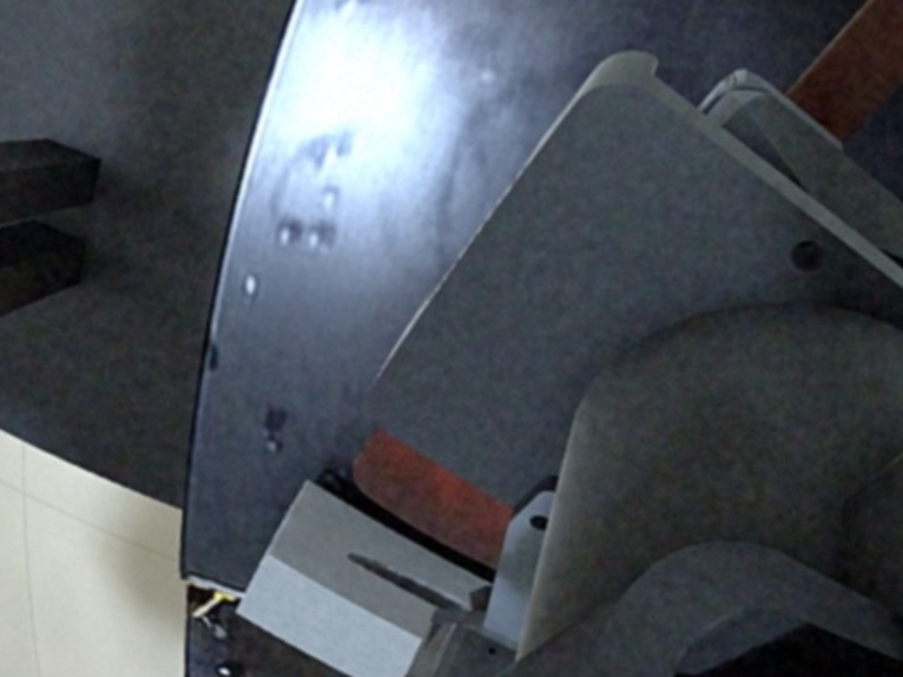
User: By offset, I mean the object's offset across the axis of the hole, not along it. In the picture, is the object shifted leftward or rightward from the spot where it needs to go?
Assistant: It's shifted leftward.
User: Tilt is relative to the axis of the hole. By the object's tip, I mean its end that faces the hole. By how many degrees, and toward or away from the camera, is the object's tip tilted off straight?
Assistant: 6 degrees, away from the camera.
